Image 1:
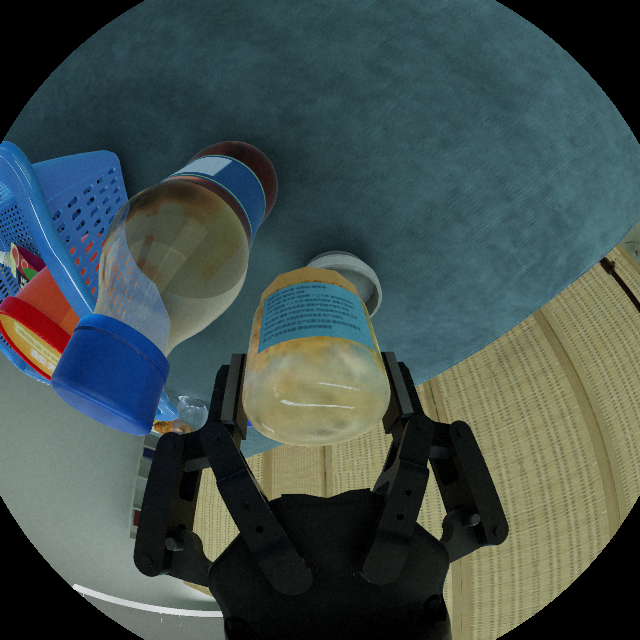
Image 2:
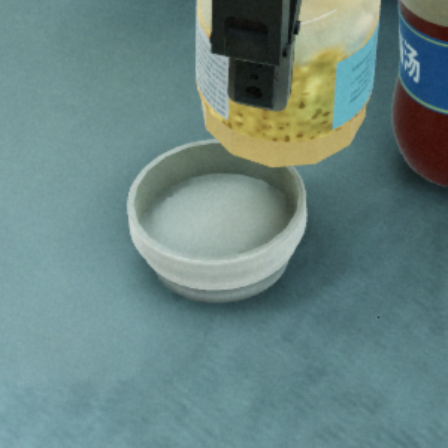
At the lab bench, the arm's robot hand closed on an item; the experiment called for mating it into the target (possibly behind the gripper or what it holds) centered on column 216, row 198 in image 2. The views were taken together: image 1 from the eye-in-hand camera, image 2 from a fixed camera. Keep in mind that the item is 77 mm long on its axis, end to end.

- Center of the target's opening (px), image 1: [337, 301]
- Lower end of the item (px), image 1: [310, 310]
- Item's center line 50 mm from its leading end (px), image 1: [315, 378]
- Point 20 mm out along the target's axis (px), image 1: [339, 321]
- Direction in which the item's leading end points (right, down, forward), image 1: [-0.07, -0.68, 0.73]
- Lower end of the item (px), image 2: [282, 107]
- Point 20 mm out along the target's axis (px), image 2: [213, 161]
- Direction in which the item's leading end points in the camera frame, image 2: [0.06, 0.66, 0.75]
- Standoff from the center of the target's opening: 32 mm
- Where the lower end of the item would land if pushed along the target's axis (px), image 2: [286, 167]
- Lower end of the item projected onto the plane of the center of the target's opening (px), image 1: [310, 277]
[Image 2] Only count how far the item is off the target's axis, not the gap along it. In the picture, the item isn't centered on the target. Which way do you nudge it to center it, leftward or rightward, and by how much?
Leftward, 28 mm
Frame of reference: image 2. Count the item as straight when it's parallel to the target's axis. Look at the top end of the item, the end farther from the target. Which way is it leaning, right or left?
Right
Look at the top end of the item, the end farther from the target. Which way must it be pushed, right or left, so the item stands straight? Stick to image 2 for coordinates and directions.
Left
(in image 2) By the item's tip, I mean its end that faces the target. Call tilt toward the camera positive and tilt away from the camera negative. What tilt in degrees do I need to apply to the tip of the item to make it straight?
+4°
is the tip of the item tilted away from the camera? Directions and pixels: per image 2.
yes
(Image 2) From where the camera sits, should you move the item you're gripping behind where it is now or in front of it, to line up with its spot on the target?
In front
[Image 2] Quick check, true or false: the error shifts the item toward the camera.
False
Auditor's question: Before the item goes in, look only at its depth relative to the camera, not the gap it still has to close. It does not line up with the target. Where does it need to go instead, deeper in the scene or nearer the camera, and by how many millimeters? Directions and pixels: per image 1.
Deeper in the scene, 25 mm
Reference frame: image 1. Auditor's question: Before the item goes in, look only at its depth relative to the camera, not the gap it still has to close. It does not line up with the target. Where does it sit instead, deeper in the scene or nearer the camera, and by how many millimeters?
Nearer the camera, 25 mm
